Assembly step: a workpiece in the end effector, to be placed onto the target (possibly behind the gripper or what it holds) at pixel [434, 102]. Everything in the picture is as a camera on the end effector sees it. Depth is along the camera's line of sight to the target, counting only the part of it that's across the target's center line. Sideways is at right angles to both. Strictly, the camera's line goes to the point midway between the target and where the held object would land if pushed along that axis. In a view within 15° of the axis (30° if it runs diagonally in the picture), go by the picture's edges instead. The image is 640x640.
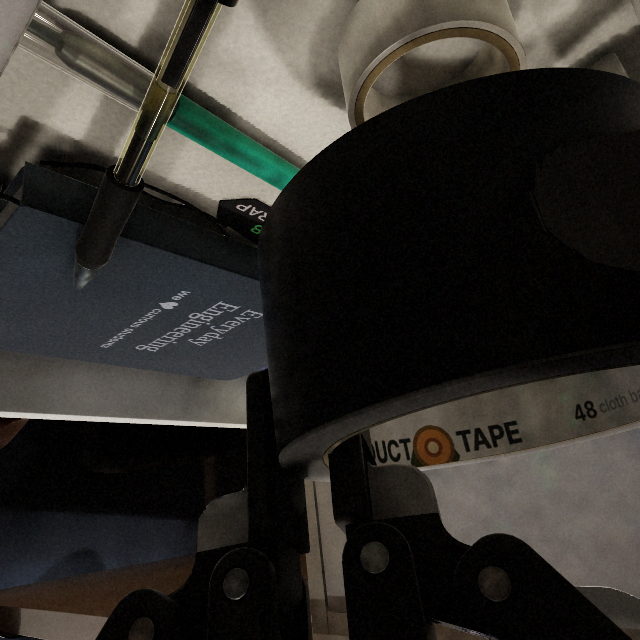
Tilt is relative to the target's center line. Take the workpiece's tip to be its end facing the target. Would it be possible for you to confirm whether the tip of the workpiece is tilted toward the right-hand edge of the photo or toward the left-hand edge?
It is tilted toward the left-hand edge.
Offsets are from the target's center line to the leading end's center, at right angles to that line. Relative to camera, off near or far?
Far
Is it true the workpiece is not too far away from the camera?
No
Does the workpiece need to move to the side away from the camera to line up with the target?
No
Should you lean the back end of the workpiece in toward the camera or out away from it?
away
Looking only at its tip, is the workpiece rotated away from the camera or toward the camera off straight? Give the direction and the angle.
Away from the camera, 3°
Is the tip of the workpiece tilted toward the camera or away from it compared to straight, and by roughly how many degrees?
Away from the camera, 3°
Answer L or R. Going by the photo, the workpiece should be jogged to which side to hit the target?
R
